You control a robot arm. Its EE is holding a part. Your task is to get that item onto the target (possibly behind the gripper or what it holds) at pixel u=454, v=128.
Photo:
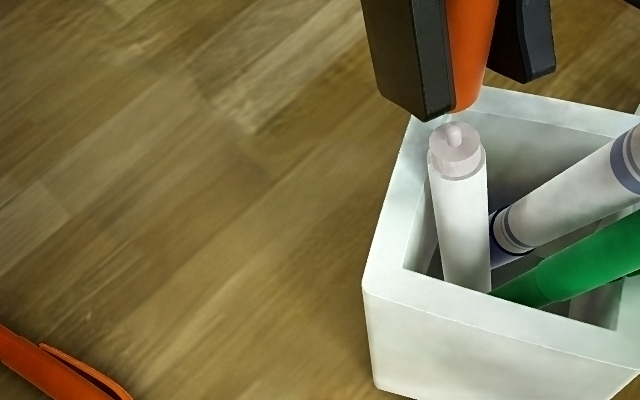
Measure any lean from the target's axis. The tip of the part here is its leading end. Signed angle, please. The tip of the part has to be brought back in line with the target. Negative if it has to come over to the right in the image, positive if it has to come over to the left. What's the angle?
-3°
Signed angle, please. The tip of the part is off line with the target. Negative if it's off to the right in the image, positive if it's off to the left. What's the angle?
3°
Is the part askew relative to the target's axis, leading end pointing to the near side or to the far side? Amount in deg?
5° to the near side
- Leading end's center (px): (442, 85)
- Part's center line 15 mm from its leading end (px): (451, 34)
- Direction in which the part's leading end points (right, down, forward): [0.03, 0.53, 0.85]
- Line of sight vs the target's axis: 33°
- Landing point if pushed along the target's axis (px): (439, 125)
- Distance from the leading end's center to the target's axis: 3.3 mm
